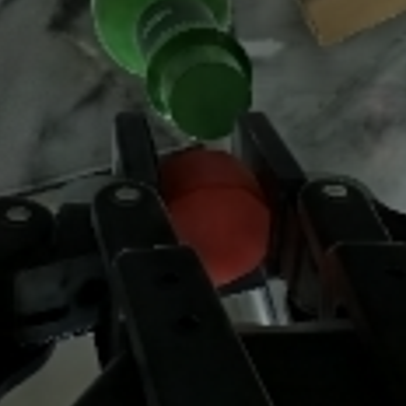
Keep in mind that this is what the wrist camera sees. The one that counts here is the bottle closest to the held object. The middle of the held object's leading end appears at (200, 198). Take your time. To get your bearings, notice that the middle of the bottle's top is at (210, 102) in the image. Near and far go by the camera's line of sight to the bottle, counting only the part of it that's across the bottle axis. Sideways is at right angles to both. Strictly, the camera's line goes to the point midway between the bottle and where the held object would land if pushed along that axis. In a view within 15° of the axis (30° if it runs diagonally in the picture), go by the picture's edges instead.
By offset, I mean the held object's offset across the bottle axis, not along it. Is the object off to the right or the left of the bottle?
It's off to the left.
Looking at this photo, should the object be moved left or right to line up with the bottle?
It should be moved right.
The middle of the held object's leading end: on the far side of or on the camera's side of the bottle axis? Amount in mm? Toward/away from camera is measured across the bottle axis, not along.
Far side, 7 mm
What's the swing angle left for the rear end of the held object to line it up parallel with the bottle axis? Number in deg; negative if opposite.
0
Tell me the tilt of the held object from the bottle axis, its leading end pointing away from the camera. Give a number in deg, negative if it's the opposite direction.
-1
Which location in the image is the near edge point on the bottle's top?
(195, 65)
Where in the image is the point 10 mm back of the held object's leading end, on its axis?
(210, 224)
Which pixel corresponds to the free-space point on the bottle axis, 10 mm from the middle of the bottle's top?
(218, 119)
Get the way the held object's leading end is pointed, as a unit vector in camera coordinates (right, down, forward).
[-0.09, -0.36, 0.93]
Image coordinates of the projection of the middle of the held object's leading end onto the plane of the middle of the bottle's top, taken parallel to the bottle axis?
(181, 141)
